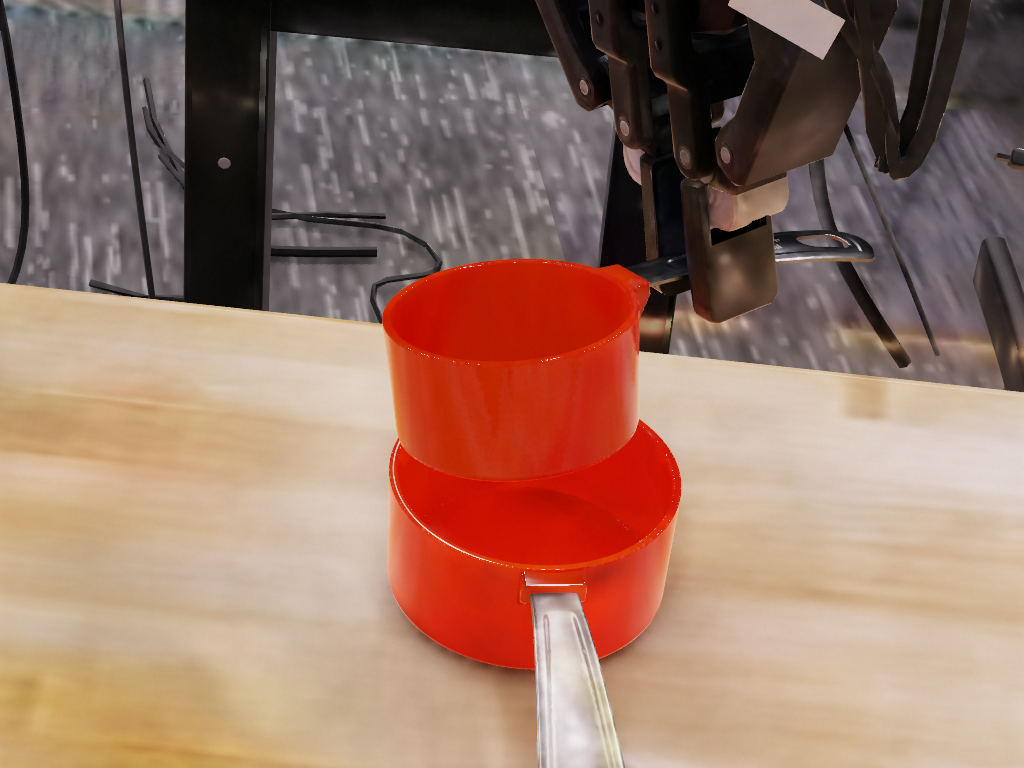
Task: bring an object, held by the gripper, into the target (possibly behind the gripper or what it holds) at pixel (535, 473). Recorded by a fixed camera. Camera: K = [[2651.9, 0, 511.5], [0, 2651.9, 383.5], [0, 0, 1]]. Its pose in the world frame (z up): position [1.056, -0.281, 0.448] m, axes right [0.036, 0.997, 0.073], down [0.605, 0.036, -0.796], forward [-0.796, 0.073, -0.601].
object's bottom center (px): [518, 428]
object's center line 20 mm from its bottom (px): [513, 354]
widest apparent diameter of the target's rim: 276 px
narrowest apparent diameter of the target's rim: 173 px
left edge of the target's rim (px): [397, 459]
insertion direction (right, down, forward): [-0.07, 0.80, 0.60]
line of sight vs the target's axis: 51.2°
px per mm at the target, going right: 4.0
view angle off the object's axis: 63.2°
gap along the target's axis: 11.0 mm
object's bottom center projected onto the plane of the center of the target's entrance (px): [515, 462]
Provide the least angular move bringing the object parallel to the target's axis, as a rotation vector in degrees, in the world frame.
[-7, 11, 0]
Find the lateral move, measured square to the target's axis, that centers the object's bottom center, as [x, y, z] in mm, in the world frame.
[3.9, 5.0, 0.0]
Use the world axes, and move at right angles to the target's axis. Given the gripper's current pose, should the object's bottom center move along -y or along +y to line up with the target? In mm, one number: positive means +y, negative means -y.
+5.0
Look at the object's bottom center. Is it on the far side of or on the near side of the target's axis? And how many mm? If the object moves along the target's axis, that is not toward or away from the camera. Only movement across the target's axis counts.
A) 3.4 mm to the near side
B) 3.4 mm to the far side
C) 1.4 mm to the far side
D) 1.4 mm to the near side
B
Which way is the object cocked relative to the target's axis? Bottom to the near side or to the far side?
near side
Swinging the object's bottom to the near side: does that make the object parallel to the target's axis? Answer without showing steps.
no
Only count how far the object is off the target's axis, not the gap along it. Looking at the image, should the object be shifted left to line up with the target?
No
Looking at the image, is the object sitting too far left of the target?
Yes
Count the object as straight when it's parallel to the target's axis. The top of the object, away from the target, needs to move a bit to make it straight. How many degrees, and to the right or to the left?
8.3° to the right
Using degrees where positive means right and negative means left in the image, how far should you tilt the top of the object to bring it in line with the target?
8.3°
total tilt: 13.6°
